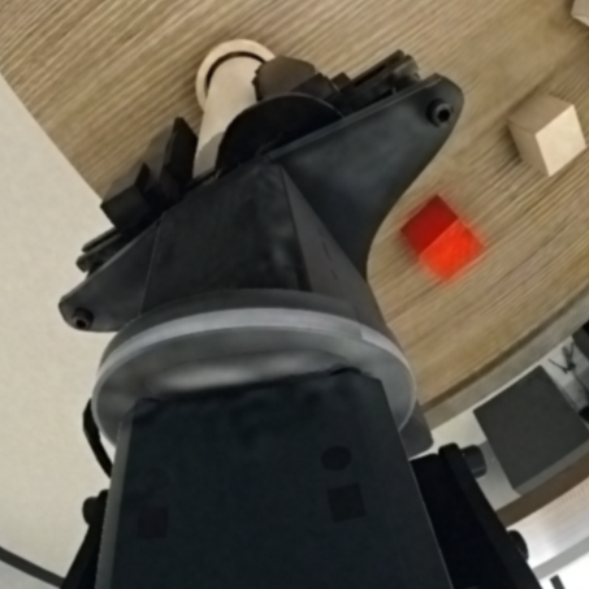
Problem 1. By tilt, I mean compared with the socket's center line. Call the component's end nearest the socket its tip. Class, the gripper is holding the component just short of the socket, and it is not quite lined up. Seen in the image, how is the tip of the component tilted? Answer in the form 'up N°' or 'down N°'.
up 3.4°
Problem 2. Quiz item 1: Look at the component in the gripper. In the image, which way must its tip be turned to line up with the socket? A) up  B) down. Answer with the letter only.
B
